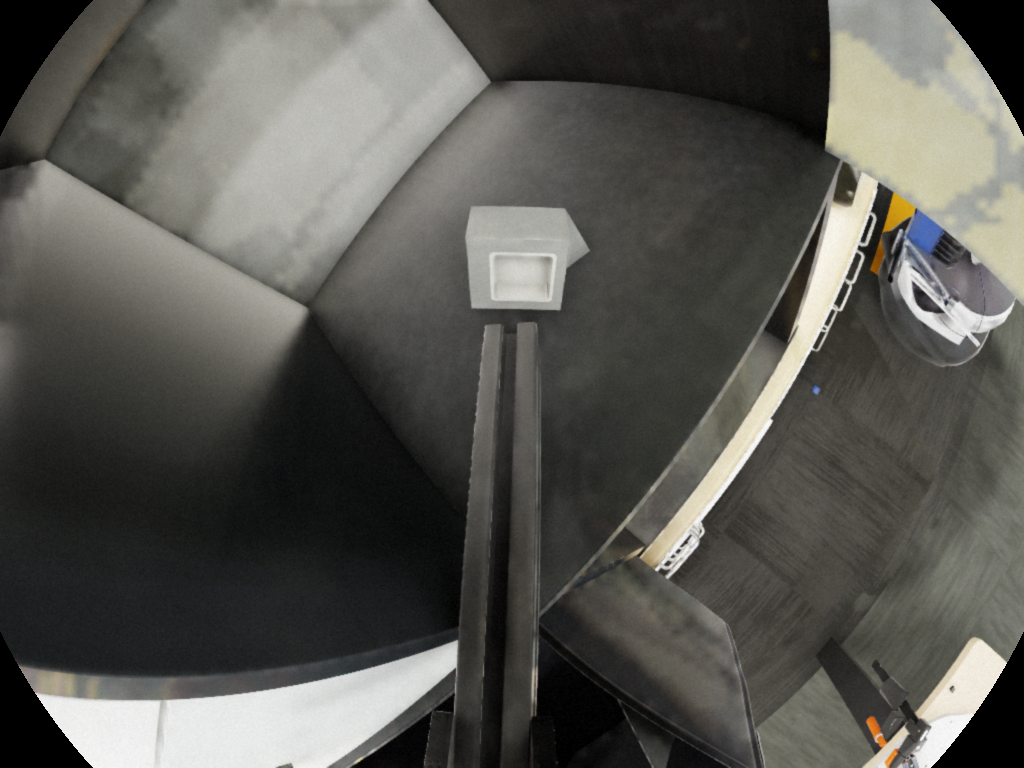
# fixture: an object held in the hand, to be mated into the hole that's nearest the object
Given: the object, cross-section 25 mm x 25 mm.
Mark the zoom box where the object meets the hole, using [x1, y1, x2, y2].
[330, 120, 700, 490]
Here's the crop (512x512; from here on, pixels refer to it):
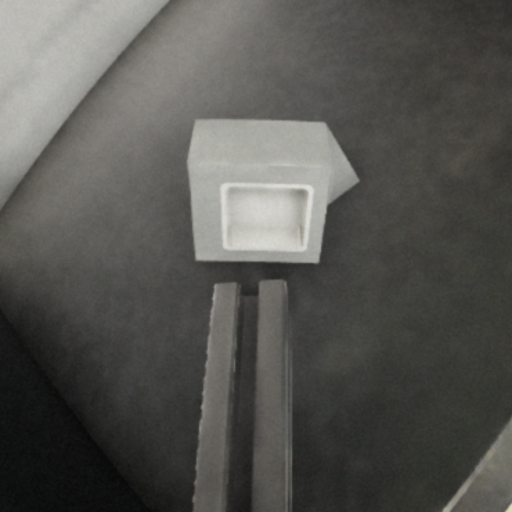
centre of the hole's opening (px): (266, 218)
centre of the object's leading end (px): (253, 305)
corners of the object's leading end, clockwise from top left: (213, 283), (285, 279), (291, 325), (225, 328)
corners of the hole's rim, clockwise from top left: (225, 186), (308, 188), (302, 248), (227, 246)
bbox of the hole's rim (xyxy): [225, 186, 308, 248]
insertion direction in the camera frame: [0.02, -0.83, 0.56]
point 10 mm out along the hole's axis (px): (266, 236)
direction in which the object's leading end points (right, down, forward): [0.03, -0.82, 0.57]

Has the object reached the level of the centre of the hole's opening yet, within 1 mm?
no
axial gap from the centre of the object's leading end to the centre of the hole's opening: 27.4 mm
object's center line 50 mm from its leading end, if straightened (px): (251, 429)
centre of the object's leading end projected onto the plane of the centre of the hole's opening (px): (255, 252)

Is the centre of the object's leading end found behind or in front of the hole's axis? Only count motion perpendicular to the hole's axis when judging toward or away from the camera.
behind

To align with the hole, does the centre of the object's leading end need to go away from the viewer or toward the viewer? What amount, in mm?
toward, 17.3 mm

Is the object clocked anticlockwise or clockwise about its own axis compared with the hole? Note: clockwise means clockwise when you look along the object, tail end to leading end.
anticlockwise

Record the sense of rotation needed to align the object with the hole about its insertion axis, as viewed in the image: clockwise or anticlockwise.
clockwise

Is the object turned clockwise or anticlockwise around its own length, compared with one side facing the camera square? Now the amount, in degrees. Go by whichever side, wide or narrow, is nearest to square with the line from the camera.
anticlockwise, 9°
